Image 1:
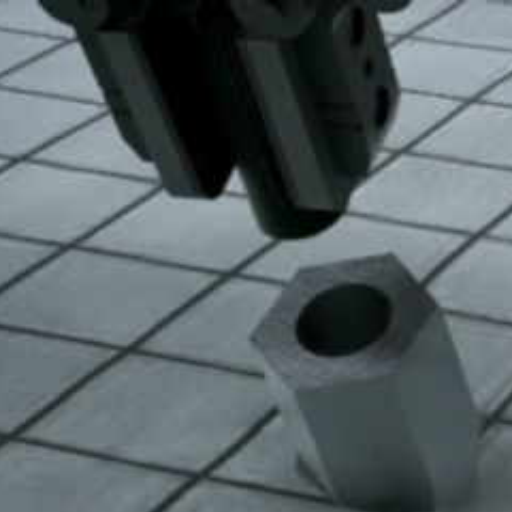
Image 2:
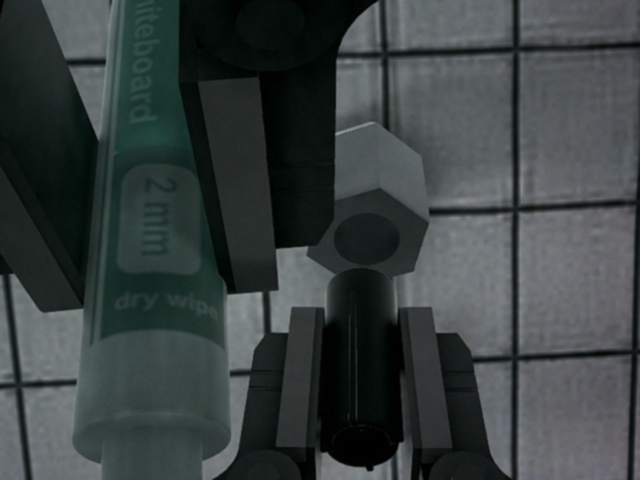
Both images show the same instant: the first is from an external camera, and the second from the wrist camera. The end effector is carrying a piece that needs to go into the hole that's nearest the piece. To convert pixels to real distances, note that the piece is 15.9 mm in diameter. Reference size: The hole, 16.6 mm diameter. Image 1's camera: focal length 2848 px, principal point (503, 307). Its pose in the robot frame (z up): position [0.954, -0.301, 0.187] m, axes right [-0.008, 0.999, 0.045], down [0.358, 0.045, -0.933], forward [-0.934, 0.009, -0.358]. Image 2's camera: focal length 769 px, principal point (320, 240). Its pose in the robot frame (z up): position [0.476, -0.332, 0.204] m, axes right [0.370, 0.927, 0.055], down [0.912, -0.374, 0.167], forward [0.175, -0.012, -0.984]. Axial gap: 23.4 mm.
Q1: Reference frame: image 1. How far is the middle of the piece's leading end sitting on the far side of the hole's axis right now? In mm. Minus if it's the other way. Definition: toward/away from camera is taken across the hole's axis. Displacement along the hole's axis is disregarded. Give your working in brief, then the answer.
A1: Image 1: leading end at (302, 206), hole at (343, 320)
Image 2: leading end at (360, 294), hole at (366, 239)
Let g be the gap along the axis, d the offset away from image 1's camera, and s the offset to the right in image 1
s ≈ 0.4 mm
In image 1 it looks 19.4 mm out along the axis: 0.72 g + 0.7 d = 19.4
In image 2 it looks 12.1 mm out along the axis: 0.62 g - 0.65 d - 0.43 s = 12.1
Solving: g = 23.5 mm, d = 3.5 mm
So: 3.5
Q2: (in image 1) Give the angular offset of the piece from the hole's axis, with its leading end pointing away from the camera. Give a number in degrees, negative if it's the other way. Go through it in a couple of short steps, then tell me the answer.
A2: If it were straight, the piece would be seen about 48° from end-on
It's seen about 50° from end-on
Its rear end leans 50 - 48 = 2° farther from the camera, so its leading end points closer to the camera
So: -2
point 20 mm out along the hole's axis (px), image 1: (311, 236)
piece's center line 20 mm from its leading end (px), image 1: (268, 114)
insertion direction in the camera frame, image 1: [0.22, 0.67, 0.71]
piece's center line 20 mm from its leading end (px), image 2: (360, 358)
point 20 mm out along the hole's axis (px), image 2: (368, 294)
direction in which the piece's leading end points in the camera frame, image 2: [0.04, -0.60, 0.80]
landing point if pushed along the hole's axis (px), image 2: (359, 229)
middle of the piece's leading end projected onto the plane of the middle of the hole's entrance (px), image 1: (340, 305)
